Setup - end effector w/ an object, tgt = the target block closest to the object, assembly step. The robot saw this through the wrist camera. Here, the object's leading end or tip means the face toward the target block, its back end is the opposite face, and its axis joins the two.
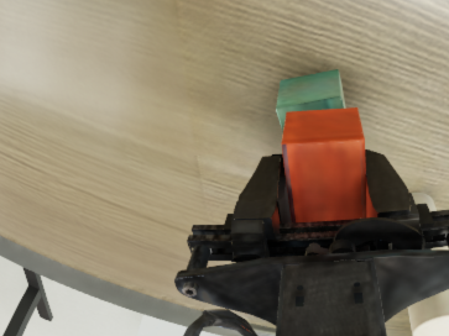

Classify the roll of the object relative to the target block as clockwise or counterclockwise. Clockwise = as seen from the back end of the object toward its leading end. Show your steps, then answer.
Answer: Across its leading end, its midline runs from (292, 171) to (360, 167)
Matched to the target block, that would run from (293, 175) to (359, 162)
So it's rolled about 9° clockwise
So: clockwise
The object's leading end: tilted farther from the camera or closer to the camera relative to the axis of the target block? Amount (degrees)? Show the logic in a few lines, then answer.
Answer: Leading end at (326, 169)
20 mm back along its center line: (327, 193)
If it were straight, that would be at (327, 199)
The difference has a component of 5.4 px closer to the camera
At about 1.75 px/mm, that's 5.4 / 1.75 = 3.1 mm
Its back end leans asin(3.1 / 20) = 9° that way, so its leading end points farther from the camera
So: 9° farther
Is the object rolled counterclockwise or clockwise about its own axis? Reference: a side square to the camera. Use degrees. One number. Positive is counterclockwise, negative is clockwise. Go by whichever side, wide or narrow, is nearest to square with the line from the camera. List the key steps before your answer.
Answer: Across its leading end, its midline runs from (292, 171) to (360, 167)
Square to the camera, that would run from (292, 170) to (360, 168)
So it's rolled about 2° counterclockwise
So: 2
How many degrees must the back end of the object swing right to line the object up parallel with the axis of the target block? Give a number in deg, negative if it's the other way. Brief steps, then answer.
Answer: Leading end at (326, 169)
20 mm back along its center line: (327, 193)
If it were straight, that would be at (327, 199)
The difference has a component of 0.2 px right
At about 2.41 px/mm, that's 0.2 / 2.41 = 0.1 mm
Its back end leans asin(0.1 / 20) = 0° that way
So: 0
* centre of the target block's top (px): (322, 155)
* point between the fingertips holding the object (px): (326, 176)
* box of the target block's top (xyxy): [274, 95, 363, 204]
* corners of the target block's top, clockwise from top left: (274, 108), (341, 95), (363, 194), (306, 204)
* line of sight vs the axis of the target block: 37°
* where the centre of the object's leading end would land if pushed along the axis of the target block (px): (326, 154)
